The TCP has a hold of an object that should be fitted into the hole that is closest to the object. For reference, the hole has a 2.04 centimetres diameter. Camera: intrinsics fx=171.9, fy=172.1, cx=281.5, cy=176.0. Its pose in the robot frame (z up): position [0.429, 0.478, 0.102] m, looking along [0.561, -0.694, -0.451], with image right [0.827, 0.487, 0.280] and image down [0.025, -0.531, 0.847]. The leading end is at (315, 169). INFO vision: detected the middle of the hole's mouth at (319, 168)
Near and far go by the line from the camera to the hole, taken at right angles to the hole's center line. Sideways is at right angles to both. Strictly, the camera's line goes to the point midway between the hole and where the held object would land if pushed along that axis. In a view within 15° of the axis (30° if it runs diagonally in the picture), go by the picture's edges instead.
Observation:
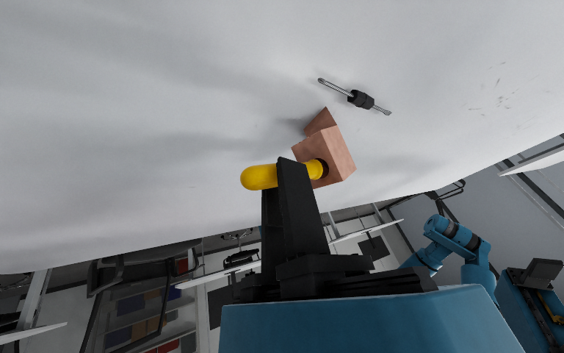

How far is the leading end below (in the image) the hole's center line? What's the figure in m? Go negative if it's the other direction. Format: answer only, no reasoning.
-0.0012

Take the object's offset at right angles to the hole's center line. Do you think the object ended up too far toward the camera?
No

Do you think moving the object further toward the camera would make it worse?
No

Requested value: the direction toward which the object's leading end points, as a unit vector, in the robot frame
[0.98, -0.01, -0.17]

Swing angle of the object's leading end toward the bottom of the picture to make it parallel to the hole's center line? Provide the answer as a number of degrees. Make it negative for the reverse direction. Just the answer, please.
-14

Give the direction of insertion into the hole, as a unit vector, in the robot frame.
[0.91, 0.00, -0.41]

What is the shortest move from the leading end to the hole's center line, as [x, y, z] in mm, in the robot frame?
[0.6, 1.8, 1.4]
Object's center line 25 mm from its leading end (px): (296, 172)
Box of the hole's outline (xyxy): [309, 158, 329, 178]
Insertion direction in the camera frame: [0.64, -0.33, 0.70]
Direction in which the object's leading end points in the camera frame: [0.76, -0.12, 0.64]
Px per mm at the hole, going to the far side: 0.9
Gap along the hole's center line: 0.0033 m
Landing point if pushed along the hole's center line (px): (316, 168)
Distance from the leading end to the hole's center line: 0.0023 m
